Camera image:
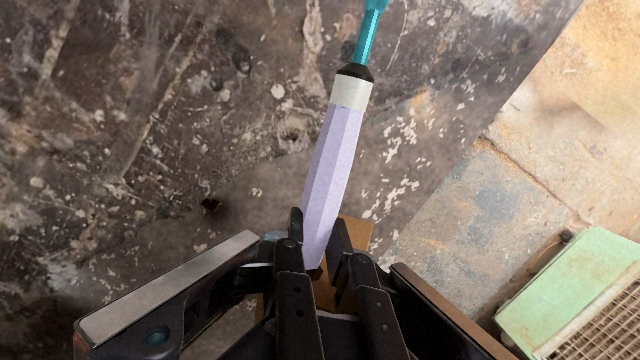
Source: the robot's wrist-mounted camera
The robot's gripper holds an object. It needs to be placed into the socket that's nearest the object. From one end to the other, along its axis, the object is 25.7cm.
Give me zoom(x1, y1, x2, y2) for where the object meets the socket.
zoom(190, 150, 360, 320)
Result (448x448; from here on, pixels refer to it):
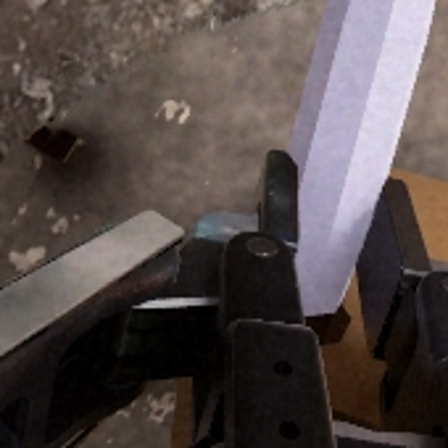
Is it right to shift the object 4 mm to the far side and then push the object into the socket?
No. That move goes the wrong way. Tilt the object's rear end 5° left, pivoting on its leading end. Move the object 4 mm to the near side. Then push it straight in.
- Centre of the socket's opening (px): (300, 314)
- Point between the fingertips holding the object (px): (325, 199)
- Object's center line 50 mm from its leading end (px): (356, 98)
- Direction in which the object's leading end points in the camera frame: [-0.24, 0.92, 0.29]
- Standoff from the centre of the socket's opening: 5 mm
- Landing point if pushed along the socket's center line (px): (301, 305)
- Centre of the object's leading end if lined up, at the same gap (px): (303, 298)
